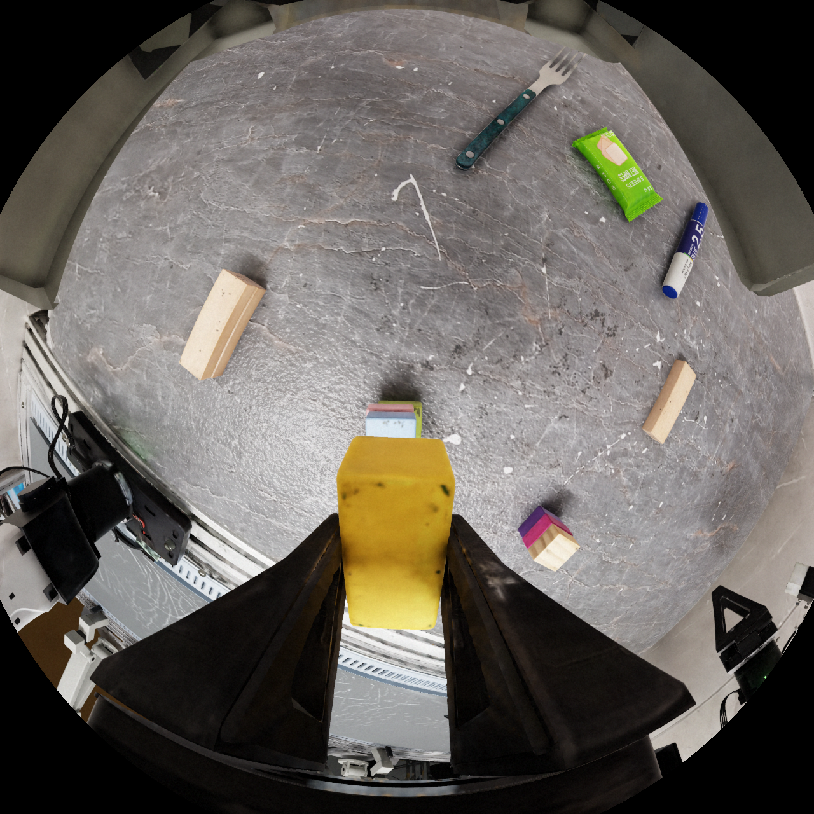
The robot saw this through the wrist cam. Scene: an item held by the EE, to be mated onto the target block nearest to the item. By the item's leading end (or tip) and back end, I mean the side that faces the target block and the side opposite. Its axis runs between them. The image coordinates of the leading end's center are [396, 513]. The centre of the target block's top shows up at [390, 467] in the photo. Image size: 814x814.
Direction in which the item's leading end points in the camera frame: [-0.01, -0.23, 0.97]
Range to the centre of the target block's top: 18.4 cm
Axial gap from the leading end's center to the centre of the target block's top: 74.0 mm
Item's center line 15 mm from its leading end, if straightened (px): [394, 539]
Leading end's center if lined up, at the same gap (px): [382, 548]
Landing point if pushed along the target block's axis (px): [398, 442]

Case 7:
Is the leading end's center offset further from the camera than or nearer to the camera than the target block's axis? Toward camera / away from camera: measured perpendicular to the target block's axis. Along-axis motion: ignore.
Nearer

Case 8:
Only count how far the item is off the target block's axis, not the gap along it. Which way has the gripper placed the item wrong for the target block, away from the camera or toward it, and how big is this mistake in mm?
Toward the camera, 16.5 mm.

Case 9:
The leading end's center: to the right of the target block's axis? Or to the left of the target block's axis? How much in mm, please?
4.0 mm right

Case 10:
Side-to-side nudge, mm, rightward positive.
-4.0 mm
